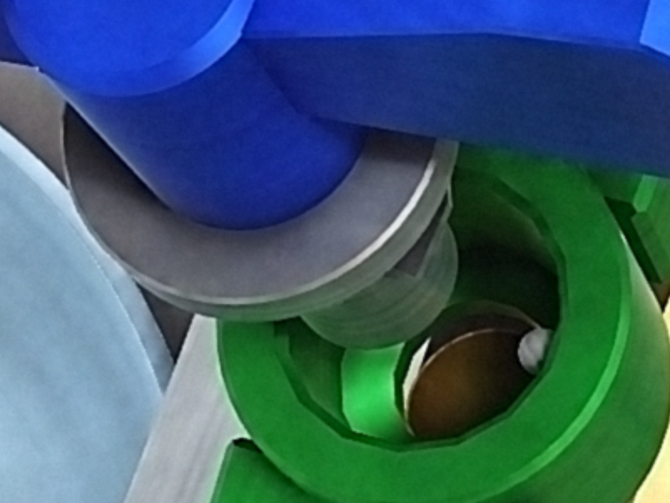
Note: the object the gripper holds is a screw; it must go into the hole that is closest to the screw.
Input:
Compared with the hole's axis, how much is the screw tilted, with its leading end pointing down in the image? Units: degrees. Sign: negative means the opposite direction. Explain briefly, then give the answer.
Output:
Leading end at (378, 274)
30 mm back along its center line: (252, 114)
If it were straight, that would be at (248, 105)
The difference has a component of 10.0 px down in the image
At about 15.4 px/mm, that's 10.0 / 15.4 = 0.6 mm
Its top leans asin(0.6 / 30) = 1° that way, so its leading end points up in the image
Final answer: -1

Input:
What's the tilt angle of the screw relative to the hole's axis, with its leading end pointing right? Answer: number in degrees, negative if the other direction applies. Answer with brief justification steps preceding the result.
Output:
Leading end at (378, 274)
30 mm back along its center line: (252, 114)
If it were straight, that would be at (248, 105)
The difference has a component of 5.2 px right
At about 16.11 px/mm, that's 5.2 / 16.11 = 0.3 mm
Its top leans asin(0.3 / 30) = 1° that way, so its leading end points left
Final answer: -1

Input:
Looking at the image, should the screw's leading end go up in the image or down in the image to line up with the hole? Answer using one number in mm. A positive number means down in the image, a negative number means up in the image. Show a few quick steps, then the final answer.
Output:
Leading end at (378, 274), hole at (420, 306)
Gap along the axis ≈ 2.5 mm
Pushed straight in, it lands at (388, 286)
Its miss has a component of 21.5 px up in the image
Scale that way ≈ 13.4 px/mm
Offset = 21.5 / 13.4 = 1.6 mm
Final answer: +1.6
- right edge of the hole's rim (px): (562, 298)
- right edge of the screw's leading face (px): (463, 270)
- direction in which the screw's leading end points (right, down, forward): [0.14, 0.28, 0.95]
